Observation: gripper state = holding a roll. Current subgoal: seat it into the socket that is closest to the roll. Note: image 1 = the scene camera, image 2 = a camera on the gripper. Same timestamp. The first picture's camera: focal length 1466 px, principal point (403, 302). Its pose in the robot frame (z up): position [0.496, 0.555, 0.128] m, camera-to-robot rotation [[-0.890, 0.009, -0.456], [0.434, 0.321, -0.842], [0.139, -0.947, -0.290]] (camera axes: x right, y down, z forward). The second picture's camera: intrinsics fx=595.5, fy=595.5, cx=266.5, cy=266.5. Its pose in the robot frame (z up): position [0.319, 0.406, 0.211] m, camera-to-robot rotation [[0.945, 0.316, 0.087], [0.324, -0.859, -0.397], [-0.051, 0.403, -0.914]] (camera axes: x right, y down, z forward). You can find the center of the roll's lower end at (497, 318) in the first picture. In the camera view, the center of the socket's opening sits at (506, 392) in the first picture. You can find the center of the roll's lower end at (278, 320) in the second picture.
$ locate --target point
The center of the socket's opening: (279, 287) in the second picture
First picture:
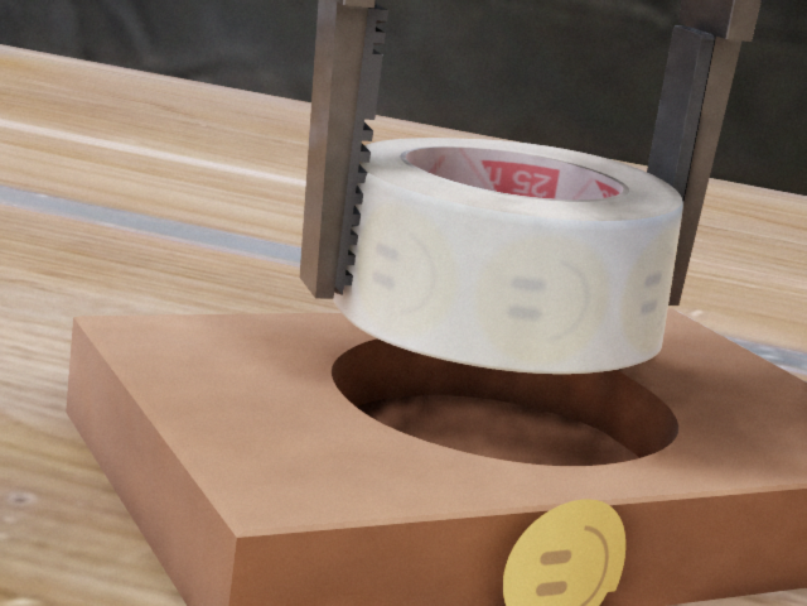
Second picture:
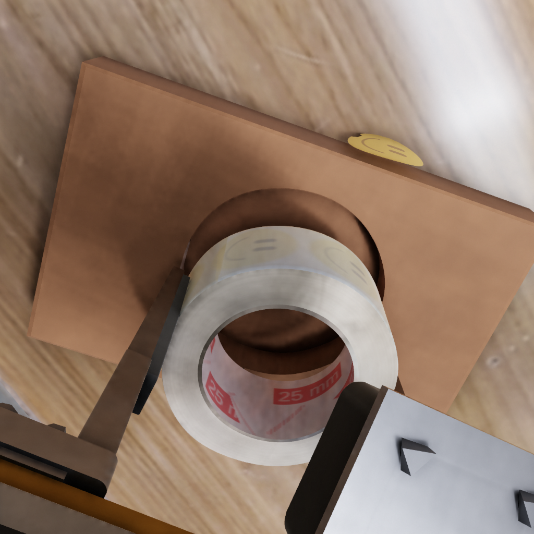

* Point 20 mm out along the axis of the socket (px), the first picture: (522, 298)
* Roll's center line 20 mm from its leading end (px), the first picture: (510, 222)
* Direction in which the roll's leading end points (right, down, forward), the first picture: [-0.11, 0.95, 0.28]
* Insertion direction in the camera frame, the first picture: [-0.14, 0.95, 0.29]
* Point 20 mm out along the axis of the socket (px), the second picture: (277, 315)
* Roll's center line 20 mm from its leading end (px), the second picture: (276, 355)
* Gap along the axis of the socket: 14.1 mm
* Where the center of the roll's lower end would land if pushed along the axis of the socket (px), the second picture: (279, 301)
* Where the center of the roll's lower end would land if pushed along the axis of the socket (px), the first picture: (486, 383)
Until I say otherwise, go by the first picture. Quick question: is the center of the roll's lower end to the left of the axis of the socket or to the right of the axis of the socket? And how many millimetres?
Left, 4.1 mm
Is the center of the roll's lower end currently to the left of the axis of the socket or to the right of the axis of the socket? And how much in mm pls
Left, 4.1 mm
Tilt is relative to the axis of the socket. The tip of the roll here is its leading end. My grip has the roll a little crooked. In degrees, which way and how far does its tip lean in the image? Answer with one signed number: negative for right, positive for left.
-2°
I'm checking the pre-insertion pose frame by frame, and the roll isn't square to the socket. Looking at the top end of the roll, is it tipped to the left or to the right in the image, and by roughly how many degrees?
To the left, about 2°
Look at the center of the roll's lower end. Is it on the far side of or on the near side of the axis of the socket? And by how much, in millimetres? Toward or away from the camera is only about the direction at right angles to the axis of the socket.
Far side, 3.2 mm
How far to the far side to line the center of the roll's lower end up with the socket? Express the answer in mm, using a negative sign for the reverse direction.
-3.2
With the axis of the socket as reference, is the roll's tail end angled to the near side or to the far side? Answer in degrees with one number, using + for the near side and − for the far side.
-1
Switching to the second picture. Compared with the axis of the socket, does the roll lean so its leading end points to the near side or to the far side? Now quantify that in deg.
Near side, 2°
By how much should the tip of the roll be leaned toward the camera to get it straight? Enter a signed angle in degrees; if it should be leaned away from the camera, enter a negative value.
-2°
